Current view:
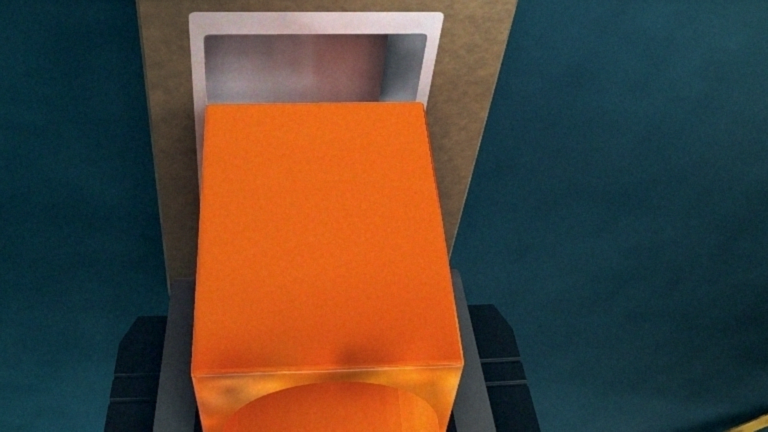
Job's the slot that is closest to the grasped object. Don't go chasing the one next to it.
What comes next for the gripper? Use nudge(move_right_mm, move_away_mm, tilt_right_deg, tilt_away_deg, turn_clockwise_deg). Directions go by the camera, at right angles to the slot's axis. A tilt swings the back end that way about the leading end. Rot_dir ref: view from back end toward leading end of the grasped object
nudge(-0.2, -5.4, 4, -2, 3)

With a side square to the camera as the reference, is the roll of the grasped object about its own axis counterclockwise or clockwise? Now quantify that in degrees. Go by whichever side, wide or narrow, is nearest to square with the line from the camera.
2° clockwise
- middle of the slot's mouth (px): x=307, y=190
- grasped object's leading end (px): x=314, y=238
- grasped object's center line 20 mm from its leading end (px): x=319, y=346
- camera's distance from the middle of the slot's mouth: 14.6 cm
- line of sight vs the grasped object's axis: 53°
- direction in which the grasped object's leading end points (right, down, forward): [-0.08, -0.78, 0.62]
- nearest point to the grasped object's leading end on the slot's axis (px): x=310, y=216
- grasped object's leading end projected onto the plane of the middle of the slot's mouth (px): x=311, y=212
